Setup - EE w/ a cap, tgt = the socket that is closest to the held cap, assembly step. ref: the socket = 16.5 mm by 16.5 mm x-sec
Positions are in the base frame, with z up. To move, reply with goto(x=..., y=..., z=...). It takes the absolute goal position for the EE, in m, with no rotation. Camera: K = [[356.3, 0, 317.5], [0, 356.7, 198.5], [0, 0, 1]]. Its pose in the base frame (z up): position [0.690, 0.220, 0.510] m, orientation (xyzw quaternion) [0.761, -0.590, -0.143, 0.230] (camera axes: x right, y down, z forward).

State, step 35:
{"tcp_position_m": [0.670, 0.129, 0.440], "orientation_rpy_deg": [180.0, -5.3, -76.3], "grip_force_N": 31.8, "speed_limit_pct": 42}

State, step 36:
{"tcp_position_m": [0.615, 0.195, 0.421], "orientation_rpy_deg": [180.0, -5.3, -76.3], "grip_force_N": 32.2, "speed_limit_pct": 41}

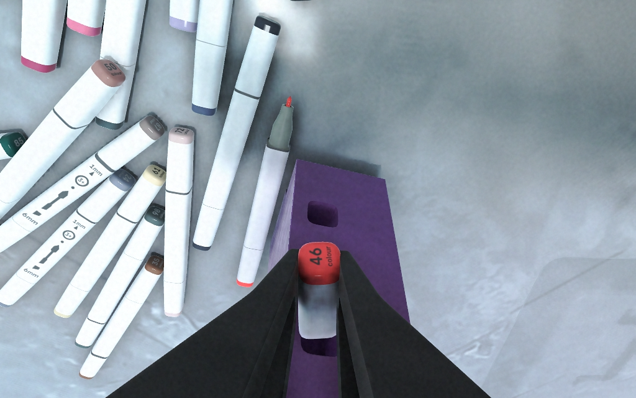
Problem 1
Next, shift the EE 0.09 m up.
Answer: goto(x=0.615, y=0.195, z=0.511)
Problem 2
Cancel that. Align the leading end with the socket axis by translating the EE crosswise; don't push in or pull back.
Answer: goto(x=0.615, y=0.191, z=0.421)
